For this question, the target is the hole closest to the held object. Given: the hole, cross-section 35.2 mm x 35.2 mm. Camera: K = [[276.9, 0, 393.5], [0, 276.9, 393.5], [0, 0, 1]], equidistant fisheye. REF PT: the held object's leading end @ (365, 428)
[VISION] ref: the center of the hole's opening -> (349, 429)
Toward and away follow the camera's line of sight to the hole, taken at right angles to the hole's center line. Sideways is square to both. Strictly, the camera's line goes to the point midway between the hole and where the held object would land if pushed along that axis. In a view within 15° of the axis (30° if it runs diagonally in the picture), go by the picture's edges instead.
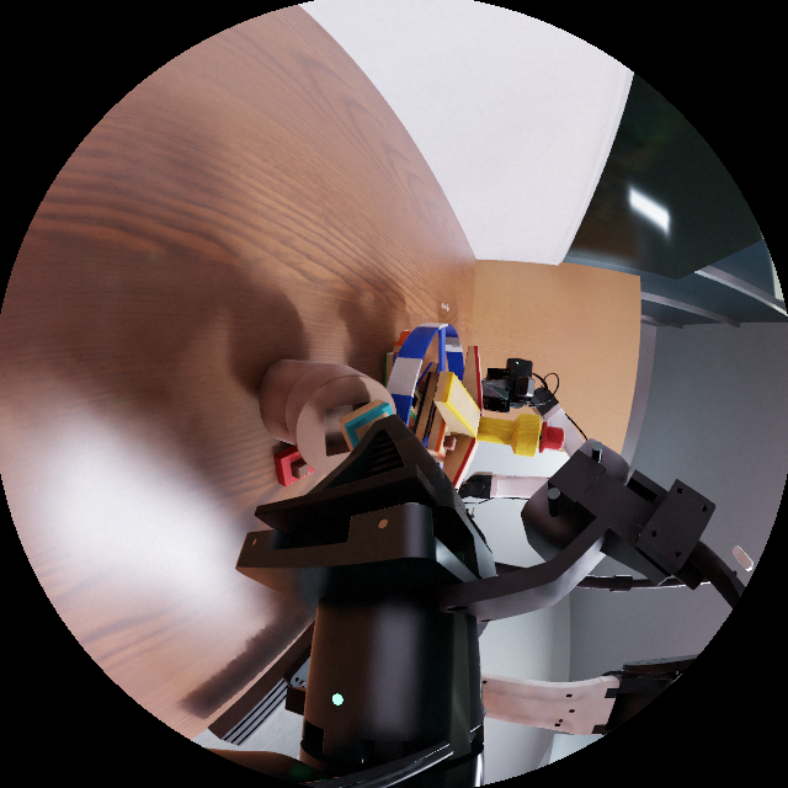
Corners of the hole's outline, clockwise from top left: (323, 408), (373, 401), (372, 446), (326, 456)
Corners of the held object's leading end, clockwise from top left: (336, 419), (377, 397), (390, 436), (352, 458)
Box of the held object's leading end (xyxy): [336, 397, 390, 458]
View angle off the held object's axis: 34.0°
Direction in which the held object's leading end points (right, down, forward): [-0.55, -0.20, 0.81]
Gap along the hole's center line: 8.2 mm
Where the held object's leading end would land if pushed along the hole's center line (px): (360, 424)
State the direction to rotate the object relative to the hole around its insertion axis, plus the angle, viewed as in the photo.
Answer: clockwise, 18.4°
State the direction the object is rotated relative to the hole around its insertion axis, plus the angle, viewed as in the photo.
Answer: counterclockwise, 18.4°
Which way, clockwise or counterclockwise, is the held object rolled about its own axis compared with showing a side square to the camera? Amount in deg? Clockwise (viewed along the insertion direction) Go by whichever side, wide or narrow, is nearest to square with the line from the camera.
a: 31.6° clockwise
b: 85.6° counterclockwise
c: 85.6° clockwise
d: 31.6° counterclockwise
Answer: a
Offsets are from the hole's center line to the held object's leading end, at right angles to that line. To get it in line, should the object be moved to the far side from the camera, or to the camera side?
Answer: To the camera side, 3.1 mm.
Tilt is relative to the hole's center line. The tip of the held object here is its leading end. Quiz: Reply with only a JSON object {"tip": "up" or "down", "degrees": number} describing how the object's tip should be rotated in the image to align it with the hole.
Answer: {"tip": "up", "degrees": 4.8}
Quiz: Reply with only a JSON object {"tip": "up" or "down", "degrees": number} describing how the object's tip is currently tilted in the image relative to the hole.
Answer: {"tip": "down", "degrees": 4.8}
